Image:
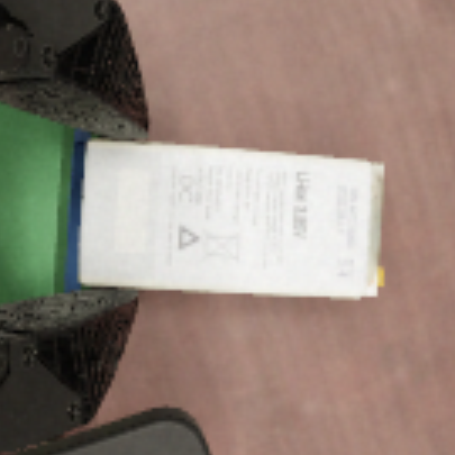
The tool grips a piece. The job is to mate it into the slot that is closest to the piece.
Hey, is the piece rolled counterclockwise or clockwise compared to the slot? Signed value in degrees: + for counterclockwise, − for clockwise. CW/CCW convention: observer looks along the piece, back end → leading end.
-4
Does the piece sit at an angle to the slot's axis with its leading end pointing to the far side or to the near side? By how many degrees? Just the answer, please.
Near side, 19°
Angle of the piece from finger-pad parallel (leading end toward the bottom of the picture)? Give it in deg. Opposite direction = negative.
0
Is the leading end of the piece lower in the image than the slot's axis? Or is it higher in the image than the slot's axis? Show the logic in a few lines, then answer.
Leading end at (81, 211), slot at (76, 220)
Gap along the axis ≈ 5.0 mm
Pushed straight in, it lands at (66, 210)
Its miss has a component of 9.3 px toward the top of the picture
Scale that way ≈ 3.25 px/mm
Offset = 9.3 / 3.25 = 2.9 mm
Final answer: Higher
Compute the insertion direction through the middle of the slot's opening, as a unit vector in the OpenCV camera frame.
[-0.99, -0.08, 0.08]
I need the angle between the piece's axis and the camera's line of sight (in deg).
84°
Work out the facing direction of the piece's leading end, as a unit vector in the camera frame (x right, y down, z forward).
[-0.97, -0.06, -0.25]
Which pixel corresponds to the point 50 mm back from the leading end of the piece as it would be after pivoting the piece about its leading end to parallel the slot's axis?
(242, 223)
